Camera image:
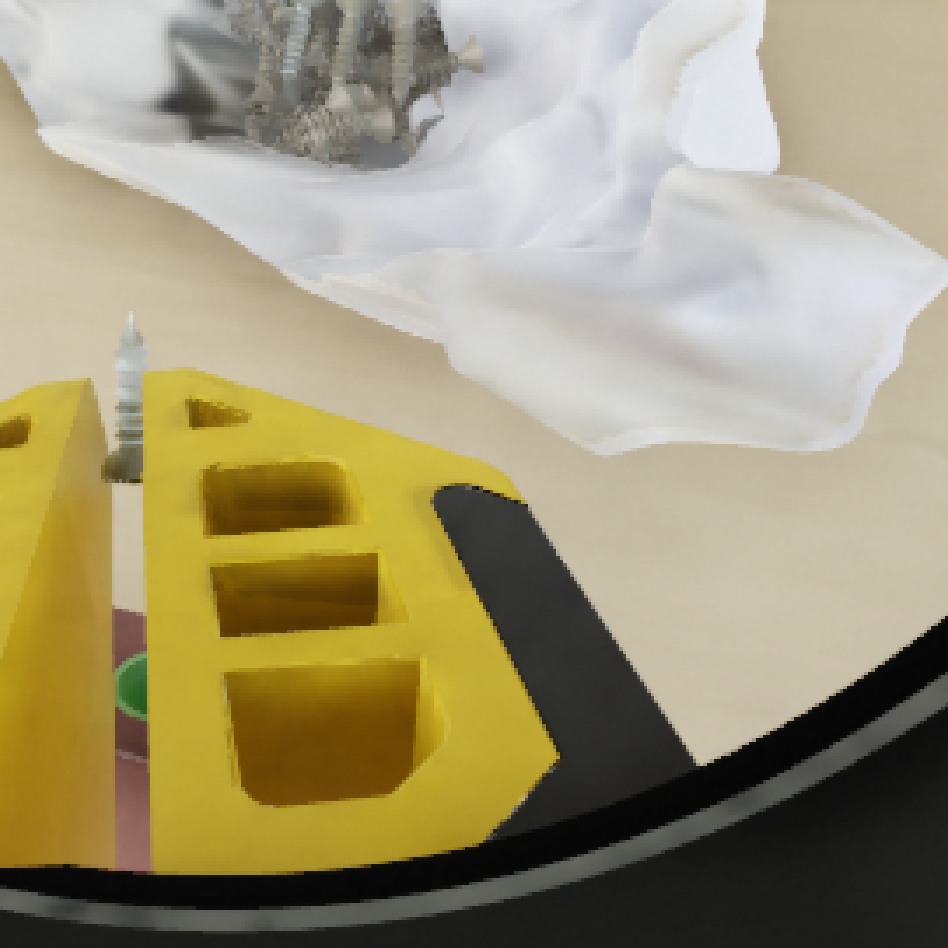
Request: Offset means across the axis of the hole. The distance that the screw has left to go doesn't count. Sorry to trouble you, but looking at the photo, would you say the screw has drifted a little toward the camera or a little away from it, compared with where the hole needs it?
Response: toward

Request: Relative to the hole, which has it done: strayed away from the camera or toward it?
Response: toward

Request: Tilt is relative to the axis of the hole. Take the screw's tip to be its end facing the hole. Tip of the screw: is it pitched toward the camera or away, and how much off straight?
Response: Toward, 11.0°

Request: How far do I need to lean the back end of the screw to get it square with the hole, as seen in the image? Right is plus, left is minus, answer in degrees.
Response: -2.3°

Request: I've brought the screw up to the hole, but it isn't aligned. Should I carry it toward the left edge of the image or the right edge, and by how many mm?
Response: The right edge, 2 mm

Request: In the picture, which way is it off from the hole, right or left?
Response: left

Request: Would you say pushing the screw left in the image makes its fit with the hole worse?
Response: Yes
